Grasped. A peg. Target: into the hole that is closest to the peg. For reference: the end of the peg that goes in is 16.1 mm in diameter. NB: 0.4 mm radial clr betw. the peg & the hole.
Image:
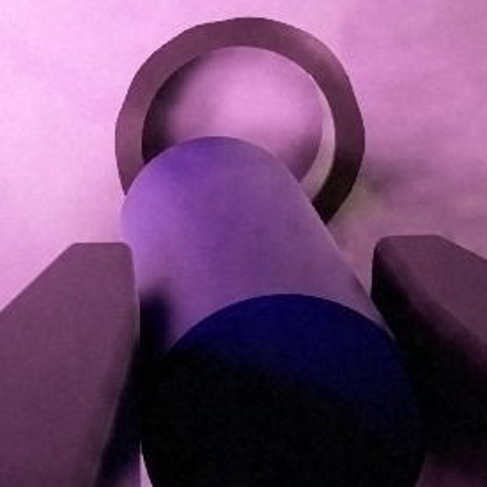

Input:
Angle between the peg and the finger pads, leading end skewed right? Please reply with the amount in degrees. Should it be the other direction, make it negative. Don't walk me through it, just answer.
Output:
0
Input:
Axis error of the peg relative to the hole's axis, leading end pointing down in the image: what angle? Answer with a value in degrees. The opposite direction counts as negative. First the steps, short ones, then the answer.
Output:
Leading end at (214, 228)
30 mm back along its center line: (251, 333)
If it were straight, that would be at (250, 337)
The difference has a component of 4.3 px up in the image
At about 14.28 px/mm, that's 4.3 / 14.28 = 0.3 mm
Its tail end leans asin(0.3 / 30) = 1° that way, so its leading end points down in the image
=> +1
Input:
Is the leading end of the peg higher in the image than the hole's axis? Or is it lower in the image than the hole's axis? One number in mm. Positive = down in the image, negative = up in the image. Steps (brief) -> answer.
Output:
Leading end at (214, 228), hole at (238, 142)
Gap along the axis ≈ 7.2 mm
Pushed straight in, it lands at (207, 208)
Its miss has a component of 66.2 px down in the image
Scale that way ≈ 11.05 px/mm
Offset = 66.2 / 11.05 = 6.0 mm
=> +6.0
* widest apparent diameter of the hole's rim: 197 px
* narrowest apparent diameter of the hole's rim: 187 px
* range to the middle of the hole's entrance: 14.9 cm
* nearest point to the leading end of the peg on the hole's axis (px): (246, 159)
